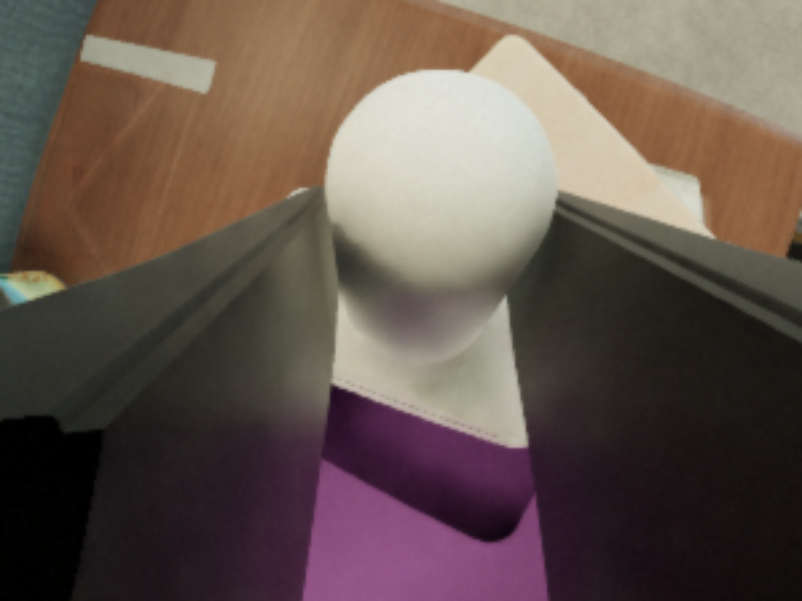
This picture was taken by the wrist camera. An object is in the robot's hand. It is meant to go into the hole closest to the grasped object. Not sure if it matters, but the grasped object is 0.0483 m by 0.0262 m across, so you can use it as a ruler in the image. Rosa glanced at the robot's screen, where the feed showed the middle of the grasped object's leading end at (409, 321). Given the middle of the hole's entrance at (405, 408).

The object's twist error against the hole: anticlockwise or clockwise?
The twist error is anticlockwise.

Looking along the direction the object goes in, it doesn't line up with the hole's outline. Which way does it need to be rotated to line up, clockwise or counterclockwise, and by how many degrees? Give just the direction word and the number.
clockwise 8

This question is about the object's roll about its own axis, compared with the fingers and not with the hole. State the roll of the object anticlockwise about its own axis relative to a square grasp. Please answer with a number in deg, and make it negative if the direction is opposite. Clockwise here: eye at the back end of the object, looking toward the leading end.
-21

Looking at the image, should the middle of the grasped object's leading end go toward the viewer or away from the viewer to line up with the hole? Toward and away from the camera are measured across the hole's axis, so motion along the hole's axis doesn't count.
toward

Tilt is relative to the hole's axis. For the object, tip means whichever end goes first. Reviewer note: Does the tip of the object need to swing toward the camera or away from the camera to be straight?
The tip needs to swing 12° toward the camera.

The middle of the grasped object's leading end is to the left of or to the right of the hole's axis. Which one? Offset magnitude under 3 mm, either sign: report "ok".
right

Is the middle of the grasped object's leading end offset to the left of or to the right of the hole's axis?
right

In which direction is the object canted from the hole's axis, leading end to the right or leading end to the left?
left

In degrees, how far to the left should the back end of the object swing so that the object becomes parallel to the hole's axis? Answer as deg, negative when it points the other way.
7
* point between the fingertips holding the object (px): (415, 216)
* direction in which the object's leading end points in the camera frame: [0.04, 0.50, 0.87]
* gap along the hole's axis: 13.8 mm
